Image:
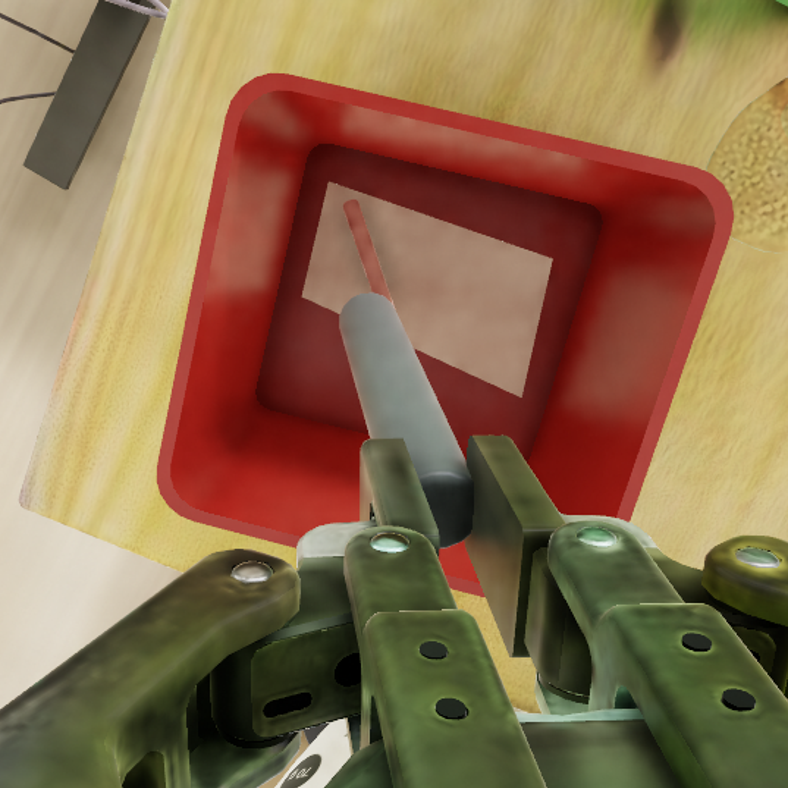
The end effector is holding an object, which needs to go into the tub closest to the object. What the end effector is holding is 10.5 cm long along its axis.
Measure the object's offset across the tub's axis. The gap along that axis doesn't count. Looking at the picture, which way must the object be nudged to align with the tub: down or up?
Down
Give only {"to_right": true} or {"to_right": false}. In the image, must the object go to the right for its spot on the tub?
{"to_right": true}
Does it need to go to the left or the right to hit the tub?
right
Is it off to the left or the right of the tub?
left
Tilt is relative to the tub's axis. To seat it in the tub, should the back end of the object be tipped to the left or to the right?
left
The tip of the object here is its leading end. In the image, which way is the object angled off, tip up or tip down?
Tip up
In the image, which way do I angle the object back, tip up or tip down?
Tip down
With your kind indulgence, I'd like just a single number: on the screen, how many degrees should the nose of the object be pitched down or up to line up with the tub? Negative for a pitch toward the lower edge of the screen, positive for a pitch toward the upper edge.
-10°
